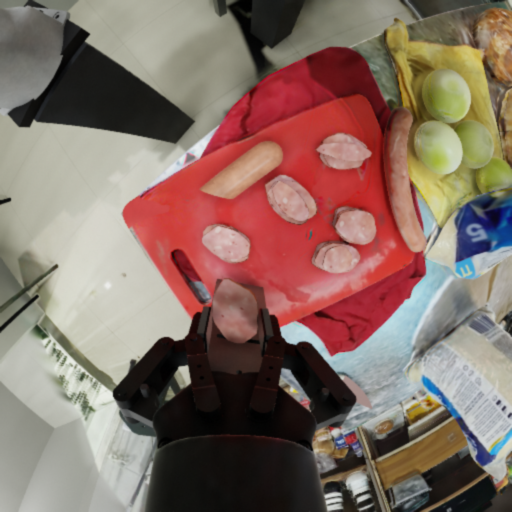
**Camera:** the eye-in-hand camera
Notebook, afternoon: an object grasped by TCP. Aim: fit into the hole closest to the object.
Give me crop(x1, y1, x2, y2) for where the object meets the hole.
crop(170, 260, 290, 380)
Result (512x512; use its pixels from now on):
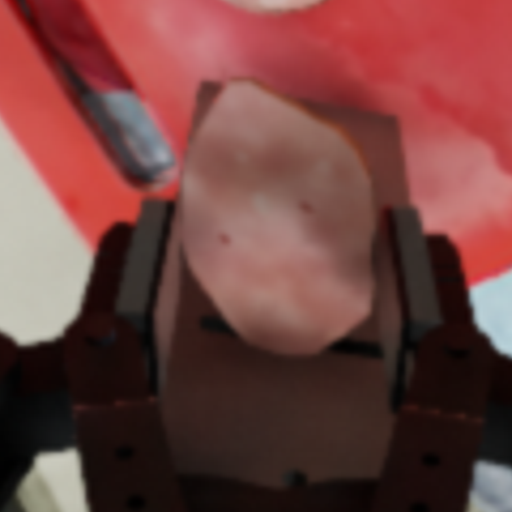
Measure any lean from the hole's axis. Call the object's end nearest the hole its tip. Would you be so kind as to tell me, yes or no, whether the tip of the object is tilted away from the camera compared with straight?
Yes
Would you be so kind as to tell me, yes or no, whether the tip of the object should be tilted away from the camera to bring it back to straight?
No
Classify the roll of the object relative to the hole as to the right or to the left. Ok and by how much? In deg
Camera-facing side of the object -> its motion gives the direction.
left, 18°
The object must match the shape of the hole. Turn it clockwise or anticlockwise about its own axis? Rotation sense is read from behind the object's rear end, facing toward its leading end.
anticlockwise
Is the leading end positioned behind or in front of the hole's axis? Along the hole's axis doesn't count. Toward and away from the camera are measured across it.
in front
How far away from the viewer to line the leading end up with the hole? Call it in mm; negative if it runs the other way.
10.3
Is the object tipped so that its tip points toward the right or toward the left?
Its tip points toward the right.
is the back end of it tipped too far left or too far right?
left
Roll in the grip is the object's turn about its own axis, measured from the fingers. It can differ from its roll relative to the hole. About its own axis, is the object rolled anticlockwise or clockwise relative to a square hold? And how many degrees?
clockwise, 19°
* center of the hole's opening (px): (296, 338)
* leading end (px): (283, 351)
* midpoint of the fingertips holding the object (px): (279, 257)
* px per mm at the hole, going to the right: 4.6
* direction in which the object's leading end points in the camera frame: [0.00, 0.93, 0.38]
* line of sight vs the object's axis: 48°
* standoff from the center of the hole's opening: 4.1 mm
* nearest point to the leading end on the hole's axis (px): (300, 324)
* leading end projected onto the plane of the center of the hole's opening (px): (279, 365)
